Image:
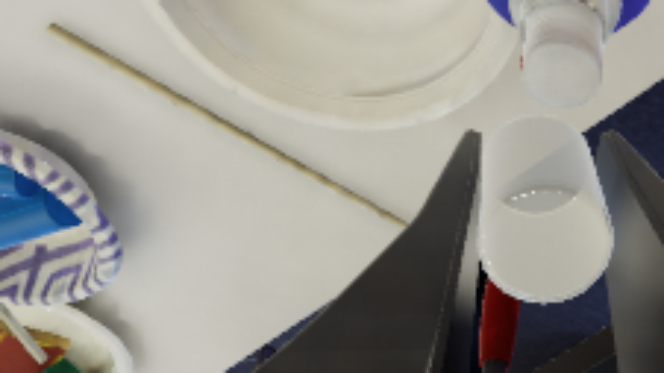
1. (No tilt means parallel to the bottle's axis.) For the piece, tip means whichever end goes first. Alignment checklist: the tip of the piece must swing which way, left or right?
right

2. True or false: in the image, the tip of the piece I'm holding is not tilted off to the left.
False

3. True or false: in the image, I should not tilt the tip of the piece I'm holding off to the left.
True

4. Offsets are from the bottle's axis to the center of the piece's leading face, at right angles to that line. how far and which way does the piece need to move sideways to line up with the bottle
4.1 mm right

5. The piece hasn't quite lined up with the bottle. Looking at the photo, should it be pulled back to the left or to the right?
It should be pulled back to the right.

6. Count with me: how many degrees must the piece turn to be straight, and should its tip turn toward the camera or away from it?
22 degrees, toward the camera.

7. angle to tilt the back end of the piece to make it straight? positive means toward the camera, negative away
-22°

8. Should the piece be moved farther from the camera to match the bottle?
No
